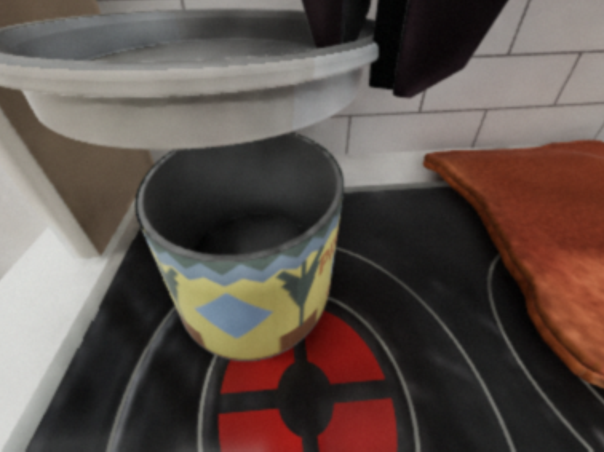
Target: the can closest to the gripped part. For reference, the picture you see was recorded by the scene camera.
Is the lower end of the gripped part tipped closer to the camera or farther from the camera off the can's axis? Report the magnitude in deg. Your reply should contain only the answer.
0.9 degrees farther
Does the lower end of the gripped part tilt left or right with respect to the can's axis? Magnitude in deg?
1.1 degrees left
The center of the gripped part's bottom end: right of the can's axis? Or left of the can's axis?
left
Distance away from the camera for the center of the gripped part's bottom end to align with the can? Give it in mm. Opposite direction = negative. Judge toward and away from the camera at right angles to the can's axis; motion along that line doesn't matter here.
+11.7
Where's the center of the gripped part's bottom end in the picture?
[215, 74]
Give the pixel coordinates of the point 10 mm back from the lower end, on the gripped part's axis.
[208, 21]
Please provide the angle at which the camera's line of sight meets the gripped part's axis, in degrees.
74.0
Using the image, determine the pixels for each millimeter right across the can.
3.2
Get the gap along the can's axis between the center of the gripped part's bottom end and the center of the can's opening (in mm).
35.1
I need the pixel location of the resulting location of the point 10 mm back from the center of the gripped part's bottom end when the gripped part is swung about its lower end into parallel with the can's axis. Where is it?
[207, 21]
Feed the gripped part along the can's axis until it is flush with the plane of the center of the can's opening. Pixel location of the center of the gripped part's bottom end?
[234, 199]
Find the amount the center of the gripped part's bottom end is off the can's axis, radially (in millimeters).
12.3
